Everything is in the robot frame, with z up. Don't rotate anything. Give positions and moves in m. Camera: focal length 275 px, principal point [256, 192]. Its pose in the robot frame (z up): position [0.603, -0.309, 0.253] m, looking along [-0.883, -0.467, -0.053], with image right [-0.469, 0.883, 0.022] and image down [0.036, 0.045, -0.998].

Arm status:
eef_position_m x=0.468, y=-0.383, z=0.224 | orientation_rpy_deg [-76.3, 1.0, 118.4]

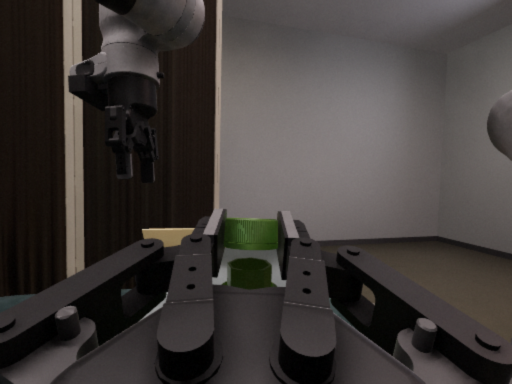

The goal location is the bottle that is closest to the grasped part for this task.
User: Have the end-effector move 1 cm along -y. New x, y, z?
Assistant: x=0.468, y=-0.393, z=0.224
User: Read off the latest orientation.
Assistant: [-76.3, 1.0, 118.4]
